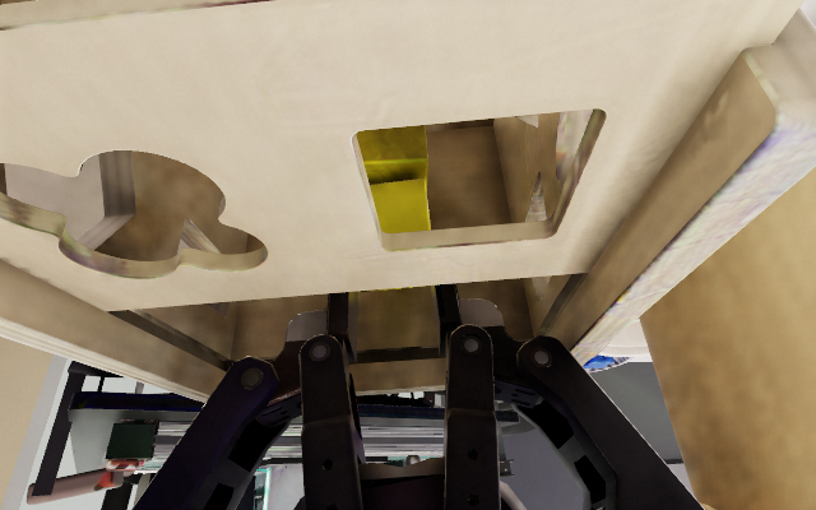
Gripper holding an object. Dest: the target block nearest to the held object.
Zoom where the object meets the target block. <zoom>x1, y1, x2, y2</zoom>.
<zoom>300, 130, 450, 280</zoom>
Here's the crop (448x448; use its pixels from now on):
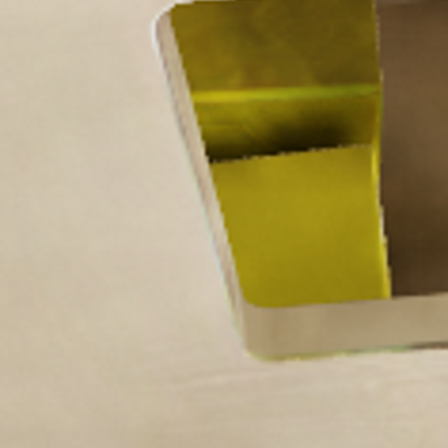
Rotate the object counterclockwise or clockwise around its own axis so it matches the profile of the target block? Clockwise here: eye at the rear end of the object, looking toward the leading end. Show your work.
Across its leading end, its midline runs from [152, 240] to [381, 212]
Matched to the target block, that would run from [150, 233] to [381, 219]
So it's rolled about 6° counterclockwise
Final answer: Clockwise
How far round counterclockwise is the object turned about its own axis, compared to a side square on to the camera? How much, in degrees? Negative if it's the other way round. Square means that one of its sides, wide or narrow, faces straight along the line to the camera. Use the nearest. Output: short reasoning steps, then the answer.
Across its leading end, its midline runs from [152, 240] to [381, 212]
Square to the camera, that would run from [149, 231] to [381, 221]
So it's rolled about 7° counterclockwise
Final answer: 7
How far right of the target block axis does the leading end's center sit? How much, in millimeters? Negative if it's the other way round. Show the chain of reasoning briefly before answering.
Leading end at [266, 226], target block at [265, 171]
Gap along the axis ≈ 5.6 mm
Pushed straight on, it lands at [264, 190]
Its miss has a component of 1.3 px left
Scale that way ≈ 7.87 px/mm
Offset = 1.3 / 7.87 = 0.2 mm
Final answer: -0.2
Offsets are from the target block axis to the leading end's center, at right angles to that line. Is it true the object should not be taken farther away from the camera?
Yes
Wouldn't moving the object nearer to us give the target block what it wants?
Yes
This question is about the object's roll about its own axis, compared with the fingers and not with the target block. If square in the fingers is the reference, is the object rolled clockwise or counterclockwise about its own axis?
Counterclockwise
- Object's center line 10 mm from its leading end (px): [269, 293]
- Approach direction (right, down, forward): [-0.05, -0.88, 0.47]
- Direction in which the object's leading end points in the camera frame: [-0.06, -0.88, 0.48]
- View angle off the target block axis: 53°
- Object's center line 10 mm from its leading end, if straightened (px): [268, 294]
